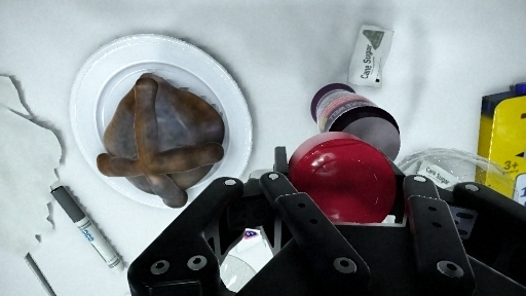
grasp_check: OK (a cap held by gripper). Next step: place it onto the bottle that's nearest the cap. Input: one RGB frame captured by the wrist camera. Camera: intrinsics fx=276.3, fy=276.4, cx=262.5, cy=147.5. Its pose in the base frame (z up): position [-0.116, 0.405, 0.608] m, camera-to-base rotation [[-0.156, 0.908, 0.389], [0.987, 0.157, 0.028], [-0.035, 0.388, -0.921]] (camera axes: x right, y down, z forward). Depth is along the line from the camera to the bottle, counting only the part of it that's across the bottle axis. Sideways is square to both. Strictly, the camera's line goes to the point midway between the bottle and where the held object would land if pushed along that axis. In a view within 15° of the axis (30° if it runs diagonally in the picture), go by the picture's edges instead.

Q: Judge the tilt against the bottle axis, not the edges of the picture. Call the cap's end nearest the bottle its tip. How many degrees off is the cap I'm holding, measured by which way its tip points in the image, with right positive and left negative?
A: -6°
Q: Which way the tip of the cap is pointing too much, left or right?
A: It points too much to the left.
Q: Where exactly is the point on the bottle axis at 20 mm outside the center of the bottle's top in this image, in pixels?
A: [378, 161]
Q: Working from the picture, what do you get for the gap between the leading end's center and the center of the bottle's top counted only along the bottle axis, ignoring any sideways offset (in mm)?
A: 38.9 mm
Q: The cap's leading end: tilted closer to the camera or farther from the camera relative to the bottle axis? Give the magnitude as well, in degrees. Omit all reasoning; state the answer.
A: farther, 9°
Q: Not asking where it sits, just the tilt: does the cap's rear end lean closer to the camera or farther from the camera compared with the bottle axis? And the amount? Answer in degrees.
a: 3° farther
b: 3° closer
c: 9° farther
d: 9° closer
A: d
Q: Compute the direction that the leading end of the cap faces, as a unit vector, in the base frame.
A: [0.19, 0.03, -0.98]
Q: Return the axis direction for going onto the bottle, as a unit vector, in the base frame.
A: [0.00, 0.00, -1.00]
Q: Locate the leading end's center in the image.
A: [332, 177]
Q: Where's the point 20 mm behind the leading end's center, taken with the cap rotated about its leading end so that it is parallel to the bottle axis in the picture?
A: [340, 198]
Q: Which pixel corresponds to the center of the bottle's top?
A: [367, 147]
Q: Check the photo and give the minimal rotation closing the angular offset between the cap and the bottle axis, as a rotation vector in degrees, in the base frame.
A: [-2, 11, 0]
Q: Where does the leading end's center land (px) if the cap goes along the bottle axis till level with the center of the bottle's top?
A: [320, 148]
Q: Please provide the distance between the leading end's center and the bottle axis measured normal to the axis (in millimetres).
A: 30.4 mm
